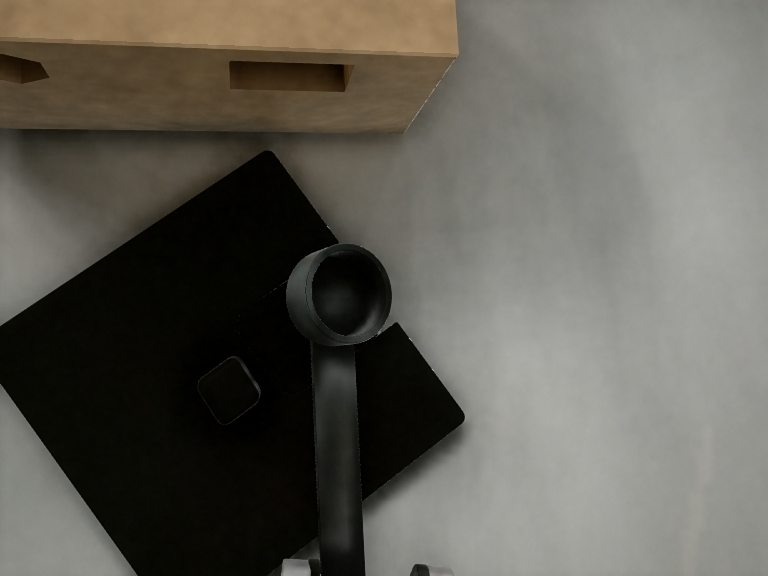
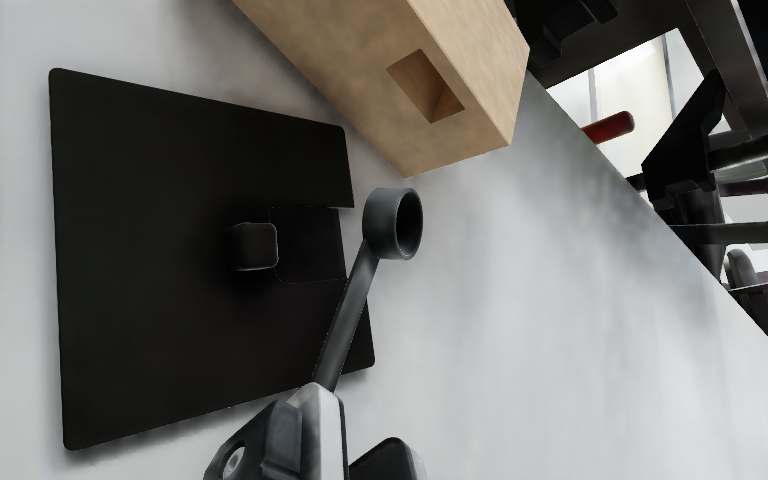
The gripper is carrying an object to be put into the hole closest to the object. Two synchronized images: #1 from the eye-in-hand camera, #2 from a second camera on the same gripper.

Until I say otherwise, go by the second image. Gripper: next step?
Turn the object 20° anticlockwise, as seen from its back end. Move the object 4.0 mm to the left and 7.5 mm nearer to the camera. Then push it straight in.

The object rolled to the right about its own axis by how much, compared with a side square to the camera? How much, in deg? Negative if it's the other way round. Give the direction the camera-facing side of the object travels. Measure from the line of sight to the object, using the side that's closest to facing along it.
-30
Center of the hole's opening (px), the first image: (290, 77)
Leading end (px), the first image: (336, 246)
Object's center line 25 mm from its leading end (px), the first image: (344, 377)
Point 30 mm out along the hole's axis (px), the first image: (297, 232)
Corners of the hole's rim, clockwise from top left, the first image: (229, 60), (355, 64), (344, 92), (229, 89)
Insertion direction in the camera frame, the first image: [-0.05, -0.99, 0.11]
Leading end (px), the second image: (403, 194)
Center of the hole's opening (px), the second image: (425, 89)
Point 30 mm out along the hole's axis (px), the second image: (397, 166)
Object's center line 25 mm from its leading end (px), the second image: (376, 276)
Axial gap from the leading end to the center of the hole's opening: 32.2 mm
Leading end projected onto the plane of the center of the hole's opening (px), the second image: (431, 112)
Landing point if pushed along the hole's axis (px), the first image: (329, 85)
